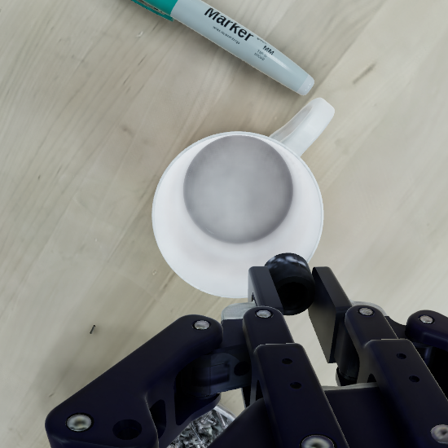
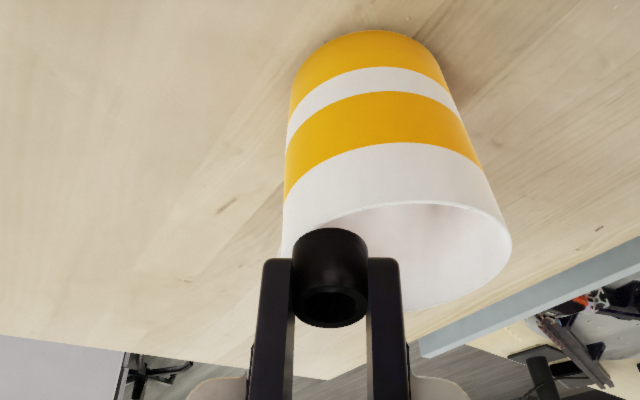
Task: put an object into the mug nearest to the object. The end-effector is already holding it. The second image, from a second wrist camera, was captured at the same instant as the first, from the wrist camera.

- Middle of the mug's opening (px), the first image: (237, 218)
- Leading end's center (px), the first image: (285, 274)
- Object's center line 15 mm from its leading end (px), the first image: (291, 294)
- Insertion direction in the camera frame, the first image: [0.03, -0.28, 0.96]
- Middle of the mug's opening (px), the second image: (393, 269)
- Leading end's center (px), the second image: (330, 253)
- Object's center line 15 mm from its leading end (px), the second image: (330, 300)
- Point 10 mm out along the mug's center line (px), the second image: (398, 298)
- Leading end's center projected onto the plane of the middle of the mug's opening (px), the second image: (328, 235)
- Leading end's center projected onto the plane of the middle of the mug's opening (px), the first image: (284, 269)
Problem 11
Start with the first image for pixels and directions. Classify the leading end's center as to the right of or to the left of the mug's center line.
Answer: Right
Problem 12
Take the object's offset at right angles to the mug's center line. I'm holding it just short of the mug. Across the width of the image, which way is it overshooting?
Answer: To the right.
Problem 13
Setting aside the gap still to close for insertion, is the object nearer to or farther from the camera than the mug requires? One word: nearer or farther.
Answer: farther
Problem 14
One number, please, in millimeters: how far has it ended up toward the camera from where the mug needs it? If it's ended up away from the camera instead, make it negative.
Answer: -24.8 mm
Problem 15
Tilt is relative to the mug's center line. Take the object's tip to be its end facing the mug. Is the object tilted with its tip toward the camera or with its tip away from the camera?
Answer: It's tilted 10° with its tip toward the camera.
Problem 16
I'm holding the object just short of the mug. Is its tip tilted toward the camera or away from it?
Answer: Toward the camera.
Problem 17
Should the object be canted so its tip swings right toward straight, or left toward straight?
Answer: Right
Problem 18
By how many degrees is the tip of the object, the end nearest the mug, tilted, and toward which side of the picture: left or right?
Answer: 2° to the left
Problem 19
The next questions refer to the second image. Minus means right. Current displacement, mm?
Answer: 17.7 mm
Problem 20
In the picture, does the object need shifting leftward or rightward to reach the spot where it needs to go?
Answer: It needs shifting rightward.
